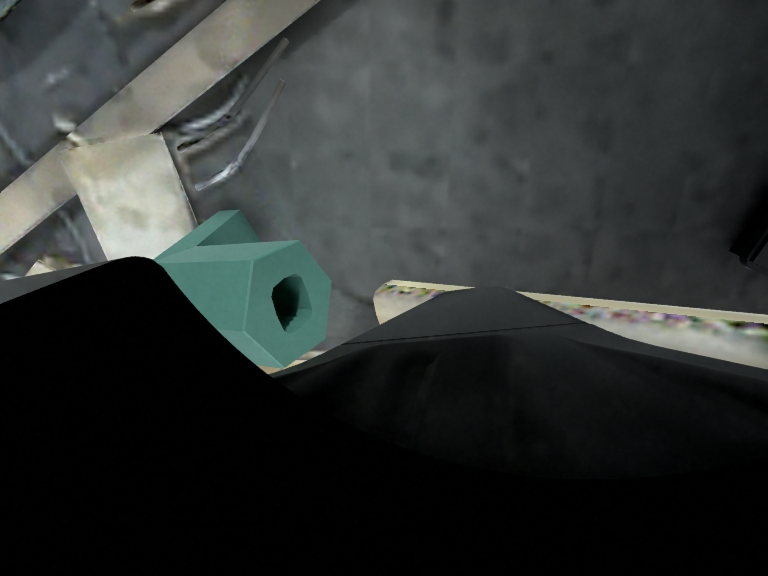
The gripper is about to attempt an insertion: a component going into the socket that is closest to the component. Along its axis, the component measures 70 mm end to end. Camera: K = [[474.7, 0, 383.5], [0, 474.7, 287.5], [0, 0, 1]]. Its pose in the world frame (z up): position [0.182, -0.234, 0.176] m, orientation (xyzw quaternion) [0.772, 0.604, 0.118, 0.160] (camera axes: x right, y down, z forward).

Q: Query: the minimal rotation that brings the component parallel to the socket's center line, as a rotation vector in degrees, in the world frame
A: [-10, 0, 0]

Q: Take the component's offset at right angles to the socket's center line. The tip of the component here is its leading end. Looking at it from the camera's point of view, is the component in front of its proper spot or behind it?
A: behind

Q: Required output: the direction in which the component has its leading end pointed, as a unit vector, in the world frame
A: [0.00, -0.76, -0.65]

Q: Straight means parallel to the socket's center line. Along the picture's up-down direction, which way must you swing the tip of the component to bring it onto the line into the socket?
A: Downward

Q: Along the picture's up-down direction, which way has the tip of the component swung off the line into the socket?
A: Upward

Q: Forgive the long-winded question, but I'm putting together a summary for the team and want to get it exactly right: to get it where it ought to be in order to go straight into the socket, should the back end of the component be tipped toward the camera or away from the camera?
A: Away

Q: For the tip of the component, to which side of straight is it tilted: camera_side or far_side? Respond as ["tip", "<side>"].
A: ["tip", "far_side"]

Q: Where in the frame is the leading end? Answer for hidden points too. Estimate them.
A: (384, 304)

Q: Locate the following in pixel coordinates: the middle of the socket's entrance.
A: (292, 303)

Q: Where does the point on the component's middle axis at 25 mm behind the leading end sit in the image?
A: (480, 318)

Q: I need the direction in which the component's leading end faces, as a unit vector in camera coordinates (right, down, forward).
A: [-0.73, -0.08, 0.68]

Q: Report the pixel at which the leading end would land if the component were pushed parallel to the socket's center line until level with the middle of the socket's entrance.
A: (314, 302)

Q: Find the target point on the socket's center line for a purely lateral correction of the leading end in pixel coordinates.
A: (364, 306)
